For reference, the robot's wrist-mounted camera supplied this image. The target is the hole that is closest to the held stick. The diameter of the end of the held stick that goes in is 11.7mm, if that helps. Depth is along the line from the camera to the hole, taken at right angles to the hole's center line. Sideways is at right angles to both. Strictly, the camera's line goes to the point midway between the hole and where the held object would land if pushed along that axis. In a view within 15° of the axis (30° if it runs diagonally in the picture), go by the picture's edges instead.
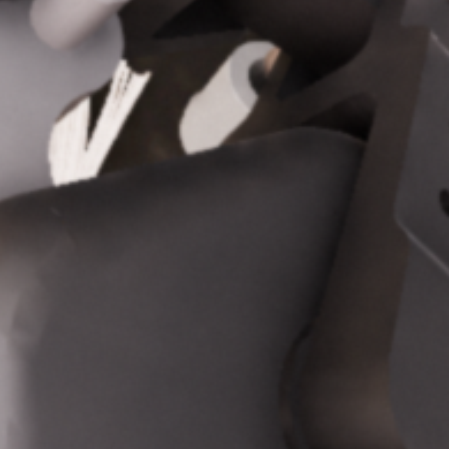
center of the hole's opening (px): (273, 81)
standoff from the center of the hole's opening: 2 mm
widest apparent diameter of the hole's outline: 56 px
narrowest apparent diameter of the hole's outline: 40 px
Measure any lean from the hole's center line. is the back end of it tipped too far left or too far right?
right
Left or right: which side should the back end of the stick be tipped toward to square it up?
Left
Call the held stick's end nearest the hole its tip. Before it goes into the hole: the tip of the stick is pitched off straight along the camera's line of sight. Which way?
Toward the lens
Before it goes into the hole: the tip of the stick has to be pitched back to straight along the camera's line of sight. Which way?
Away from the lens
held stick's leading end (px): (279, 76)
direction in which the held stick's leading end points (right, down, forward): [-0.75, 0.46, 0.48]
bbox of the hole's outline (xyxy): [248, 58, 297, 106]
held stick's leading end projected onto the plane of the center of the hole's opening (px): (274, 81)
